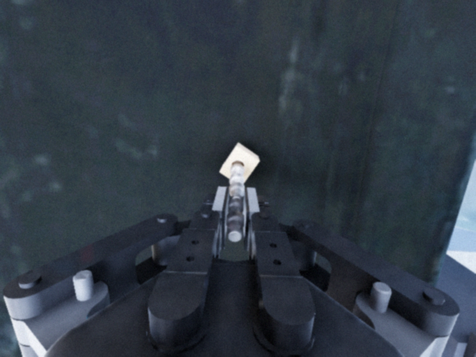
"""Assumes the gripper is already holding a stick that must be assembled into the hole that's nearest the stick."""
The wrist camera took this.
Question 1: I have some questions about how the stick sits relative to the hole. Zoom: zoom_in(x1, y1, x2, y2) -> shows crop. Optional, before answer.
zoom_in(180, 120, 280, 220)
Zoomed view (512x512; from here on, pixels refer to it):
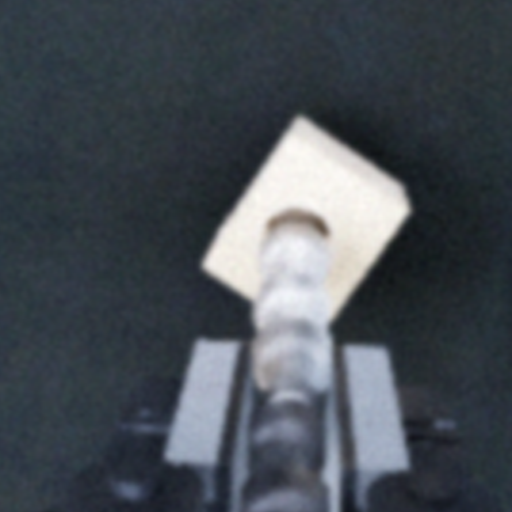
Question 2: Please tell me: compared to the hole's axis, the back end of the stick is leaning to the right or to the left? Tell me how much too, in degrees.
Right, 1 degree
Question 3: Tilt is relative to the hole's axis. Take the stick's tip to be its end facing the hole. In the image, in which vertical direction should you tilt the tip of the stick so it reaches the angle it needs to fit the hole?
Down
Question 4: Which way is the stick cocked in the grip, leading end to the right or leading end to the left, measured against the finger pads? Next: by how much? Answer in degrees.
0 degrees
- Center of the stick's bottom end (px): (294, 253)
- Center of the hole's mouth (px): (295, 244)
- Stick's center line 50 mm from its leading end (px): (286, 436)
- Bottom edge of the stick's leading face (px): (294, 284)
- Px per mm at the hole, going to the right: 6.3
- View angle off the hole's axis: 11 degrees
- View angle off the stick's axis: 26 degrees
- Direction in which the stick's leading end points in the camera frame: [0.02, -0.48, 0.88]
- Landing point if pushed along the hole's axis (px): (295, 248)
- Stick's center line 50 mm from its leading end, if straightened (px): (281, 338)
